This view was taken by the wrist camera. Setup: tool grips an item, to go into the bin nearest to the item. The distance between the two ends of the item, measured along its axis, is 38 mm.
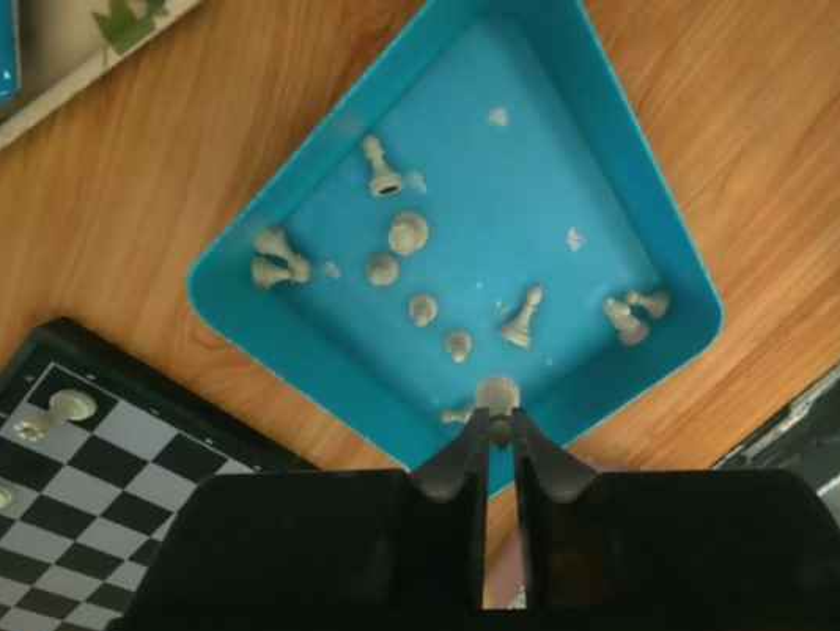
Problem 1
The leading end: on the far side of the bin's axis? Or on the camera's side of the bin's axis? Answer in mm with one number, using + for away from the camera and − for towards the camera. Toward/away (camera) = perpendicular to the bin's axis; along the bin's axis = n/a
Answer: +31
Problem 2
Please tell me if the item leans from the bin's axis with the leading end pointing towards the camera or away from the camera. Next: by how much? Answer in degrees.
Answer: towards, 1°
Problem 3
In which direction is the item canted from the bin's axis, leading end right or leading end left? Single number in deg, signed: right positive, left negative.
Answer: +4
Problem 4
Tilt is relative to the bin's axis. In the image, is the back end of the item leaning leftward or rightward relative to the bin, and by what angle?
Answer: Leftward, 4°
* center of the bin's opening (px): (487, 314)
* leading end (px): (497, 393)
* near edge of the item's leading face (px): (492, 374)
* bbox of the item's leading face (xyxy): [475, 374, 518, 411]
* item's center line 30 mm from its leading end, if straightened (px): (506, 433)
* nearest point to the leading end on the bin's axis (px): (491, 328)
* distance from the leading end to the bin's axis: 31 mm
